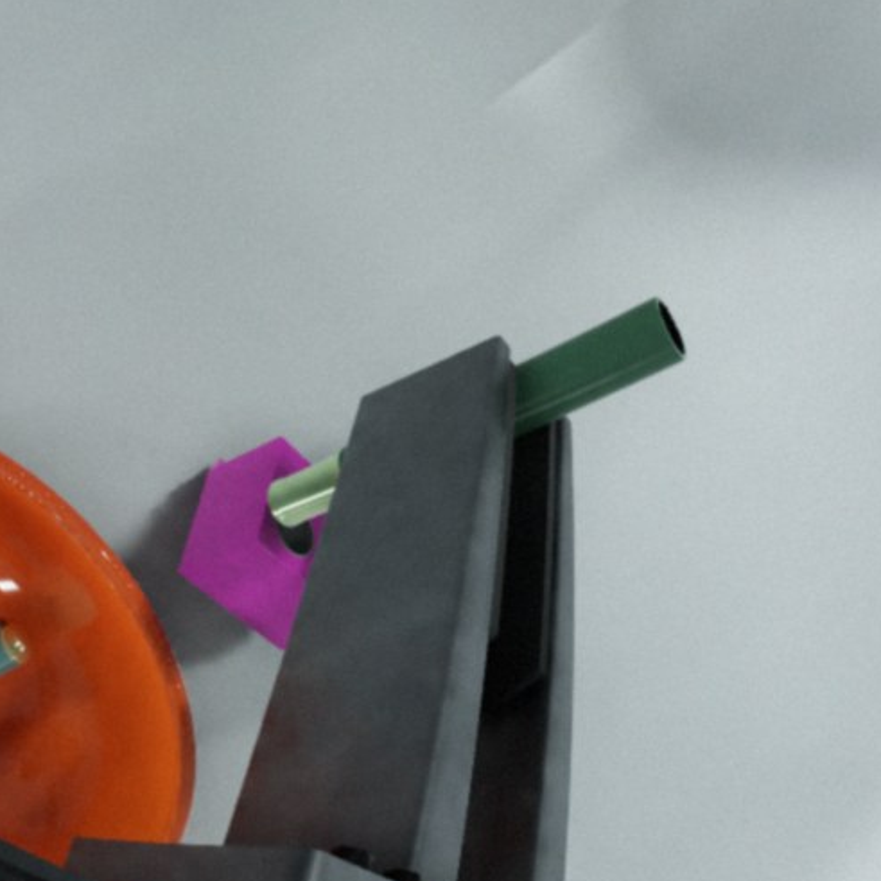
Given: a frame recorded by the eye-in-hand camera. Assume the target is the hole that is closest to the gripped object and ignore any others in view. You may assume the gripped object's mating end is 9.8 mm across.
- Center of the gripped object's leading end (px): [282, 504]
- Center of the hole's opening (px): [295, 529]
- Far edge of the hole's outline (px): [309, 522]
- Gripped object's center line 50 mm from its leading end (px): [494, 411]
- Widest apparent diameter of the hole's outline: 55 px
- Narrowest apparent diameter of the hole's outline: 31 px
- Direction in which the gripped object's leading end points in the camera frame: [-0.75, 0.42, 0.51]
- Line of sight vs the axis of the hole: 55°
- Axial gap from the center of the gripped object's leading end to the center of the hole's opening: 5.4 mm
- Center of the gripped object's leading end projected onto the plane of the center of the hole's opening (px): [262, 512]

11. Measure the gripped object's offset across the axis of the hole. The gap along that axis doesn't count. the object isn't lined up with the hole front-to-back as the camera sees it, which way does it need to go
back, away from the camera

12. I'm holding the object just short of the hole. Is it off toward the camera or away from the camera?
It's off toward the camera.

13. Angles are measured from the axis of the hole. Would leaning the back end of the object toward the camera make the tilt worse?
Yes

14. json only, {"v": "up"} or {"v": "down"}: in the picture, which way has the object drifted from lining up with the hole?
{"v": "up"}

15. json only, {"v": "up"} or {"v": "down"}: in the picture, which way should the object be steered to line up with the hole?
{"v": "down"}
